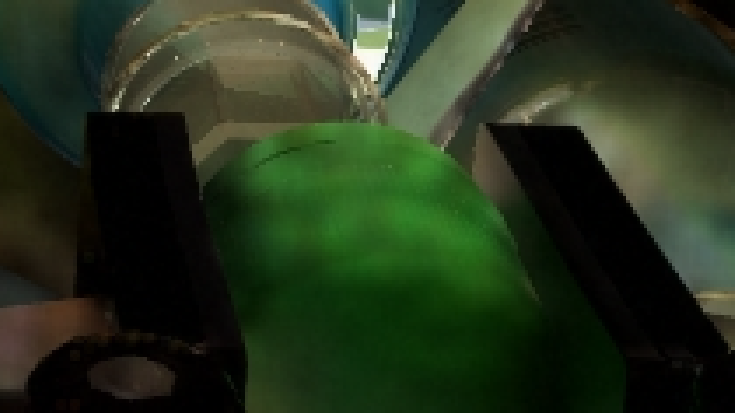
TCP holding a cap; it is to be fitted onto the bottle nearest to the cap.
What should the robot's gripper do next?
Tilt the cap's back end 5 deg to the near side, pivoting on its leading end. Move the cap 4.2 mm left. Then push it straight on.

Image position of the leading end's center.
(334, 272)

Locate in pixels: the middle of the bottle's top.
(266, 238)

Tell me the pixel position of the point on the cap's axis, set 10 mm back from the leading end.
(358, 344)

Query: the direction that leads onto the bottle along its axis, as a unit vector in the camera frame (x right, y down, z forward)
[-0.02, -0.21, 0.98]

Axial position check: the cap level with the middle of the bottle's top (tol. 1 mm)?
no

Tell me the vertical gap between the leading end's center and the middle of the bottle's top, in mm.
9.7

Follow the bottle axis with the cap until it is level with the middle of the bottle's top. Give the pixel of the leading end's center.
(317, 220)

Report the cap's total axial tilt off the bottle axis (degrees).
5
